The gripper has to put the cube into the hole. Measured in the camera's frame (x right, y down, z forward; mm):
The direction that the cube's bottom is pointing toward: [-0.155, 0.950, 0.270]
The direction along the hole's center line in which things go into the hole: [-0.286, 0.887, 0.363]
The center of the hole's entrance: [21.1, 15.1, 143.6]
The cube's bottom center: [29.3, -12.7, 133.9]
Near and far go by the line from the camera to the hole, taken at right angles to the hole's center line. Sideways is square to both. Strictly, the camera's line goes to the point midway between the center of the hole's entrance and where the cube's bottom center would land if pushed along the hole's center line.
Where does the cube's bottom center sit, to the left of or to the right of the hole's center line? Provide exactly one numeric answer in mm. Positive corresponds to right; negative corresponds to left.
-1.0
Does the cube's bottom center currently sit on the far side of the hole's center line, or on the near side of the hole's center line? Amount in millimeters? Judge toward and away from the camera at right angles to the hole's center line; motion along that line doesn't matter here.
1.2 mm to the far side
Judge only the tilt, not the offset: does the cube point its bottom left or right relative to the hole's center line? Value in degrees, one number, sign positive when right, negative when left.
9.2
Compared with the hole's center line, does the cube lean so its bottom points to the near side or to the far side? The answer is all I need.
near side
